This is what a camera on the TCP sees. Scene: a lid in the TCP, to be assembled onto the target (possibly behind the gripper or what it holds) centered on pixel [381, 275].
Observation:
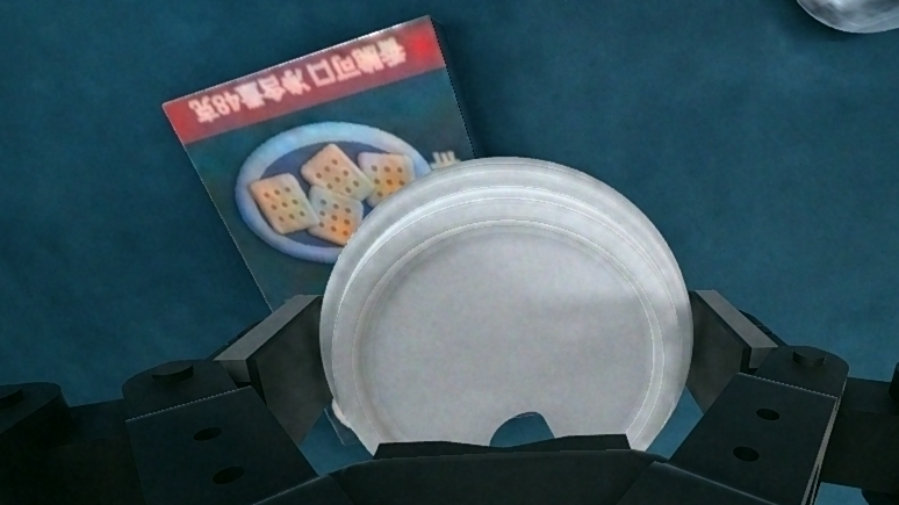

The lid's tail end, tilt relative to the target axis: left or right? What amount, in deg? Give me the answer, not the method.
Right, 6°
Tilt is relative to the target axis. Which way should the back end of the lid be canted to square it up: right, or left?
It should be canted left.
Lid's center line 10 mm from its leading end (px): (512, 365)
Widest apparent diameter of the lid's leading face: 365 px
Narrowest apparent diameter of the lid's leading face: 333 px
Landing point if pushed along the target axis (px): (536, 257)
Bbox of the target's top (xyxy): [156, 12, 557, 456]
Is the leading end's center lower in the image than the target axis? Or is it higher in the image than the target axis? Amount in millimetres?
Higher, 6.7 mm
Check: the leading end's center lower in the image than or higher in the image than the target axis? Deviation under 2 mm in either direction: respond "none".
Higher
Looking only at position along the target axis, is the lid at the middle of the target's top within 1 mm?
No
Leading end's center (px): (513, 346)
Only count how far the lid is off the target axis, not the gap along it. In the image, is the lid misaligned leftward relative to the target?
No
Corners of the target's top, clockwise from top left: (156, 100), (430, 12), (557, 410), (346, 456)
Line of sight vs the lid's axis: 24°
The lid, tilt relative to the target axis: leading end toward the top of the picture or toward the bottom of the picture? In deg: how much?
Down, 1°
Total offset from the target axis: 58.4 mm
